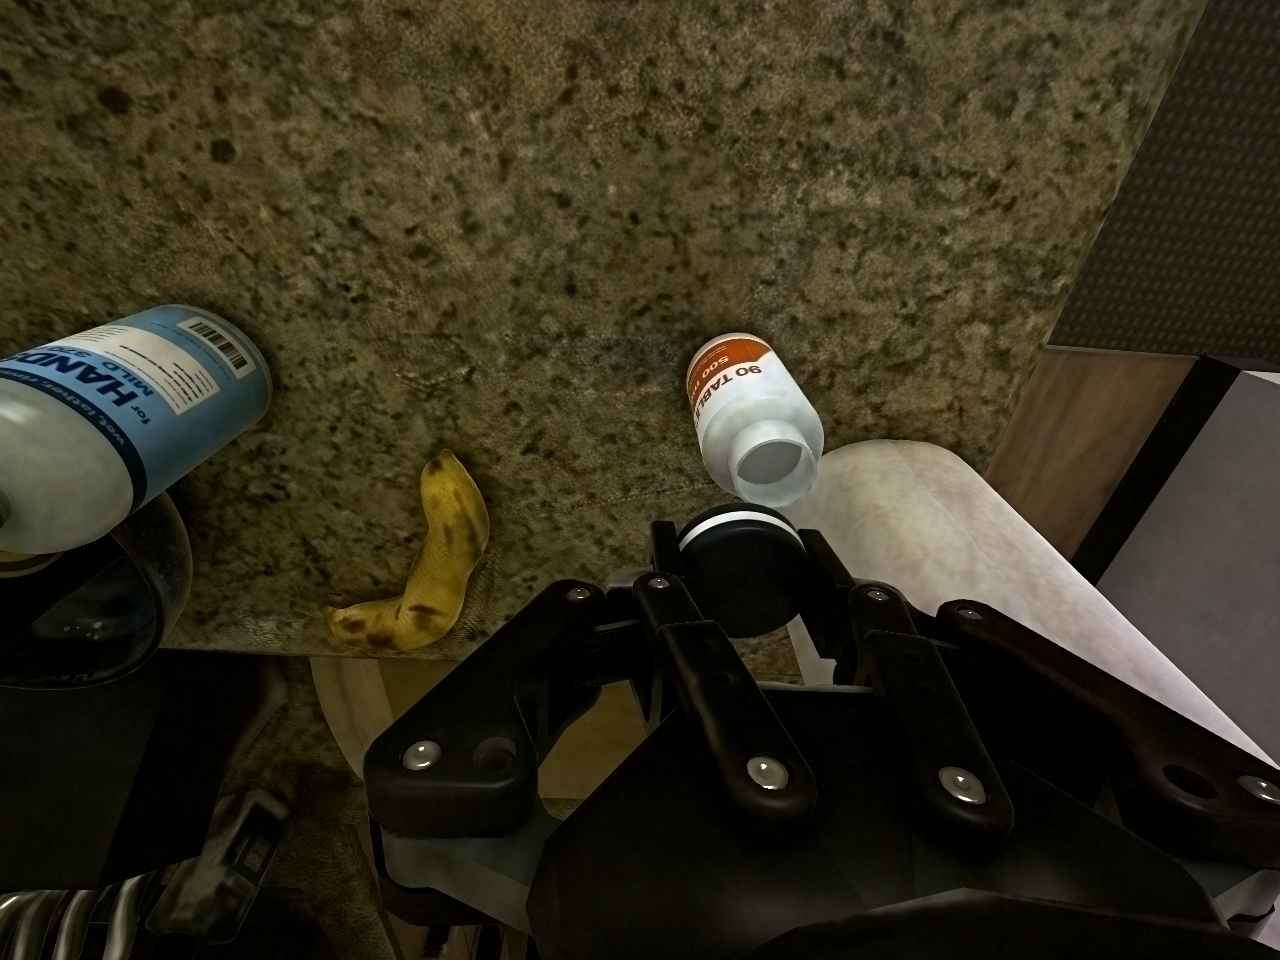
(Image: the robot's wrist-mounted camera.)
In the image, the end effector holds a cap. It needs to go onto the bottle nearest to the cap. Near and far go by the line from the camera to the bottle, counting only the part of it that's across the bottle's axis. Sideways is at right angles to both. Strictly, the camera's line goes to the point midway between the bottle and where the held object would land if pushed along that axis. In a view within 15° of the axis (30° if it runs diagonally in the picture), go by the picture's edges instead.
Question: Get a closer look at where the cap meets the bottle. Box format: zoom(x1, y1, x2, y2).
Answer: zoom(620, 350, 910, 640)
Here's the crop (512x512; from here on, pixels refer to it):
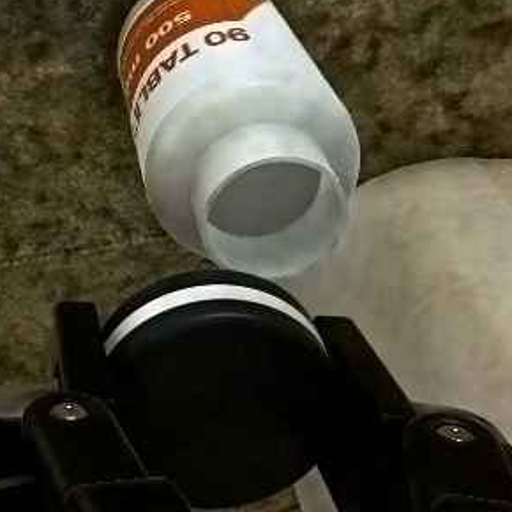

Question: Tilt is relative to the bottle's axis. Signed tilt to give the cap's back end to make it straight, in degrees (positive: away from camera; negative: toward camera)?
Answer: +4.2°

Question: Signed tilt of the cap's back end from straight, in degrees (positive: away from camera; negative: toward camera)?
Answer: -4.2°

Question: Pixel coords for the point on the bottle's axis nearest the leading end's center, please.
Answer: [336, 364]

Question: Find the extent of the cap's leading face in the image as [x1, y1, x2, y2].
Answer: [90, 268, 321, 456]

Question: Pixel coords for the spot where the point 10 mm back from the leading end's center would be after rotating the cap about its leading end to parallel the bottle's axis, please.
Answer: [214, 406]

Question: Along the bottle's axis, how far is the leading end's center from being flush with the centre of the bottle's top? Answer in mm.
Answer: 47.9 mm

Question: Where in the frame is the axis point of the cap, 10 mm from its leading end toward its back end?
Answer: [213, 403]

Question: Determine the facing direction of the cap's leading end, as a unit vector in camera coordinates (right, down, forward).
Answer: [0.01, -0.46, 0.89]

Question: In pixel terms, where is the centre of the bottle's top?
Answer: [274, 221]

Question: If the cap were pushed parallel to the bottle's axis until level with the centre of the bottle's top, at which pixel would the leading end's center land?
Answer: [168, 224]

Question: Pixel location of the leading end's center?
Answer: [204, 367]

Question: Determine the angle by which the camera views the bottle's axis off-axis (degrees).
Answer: 34.0°
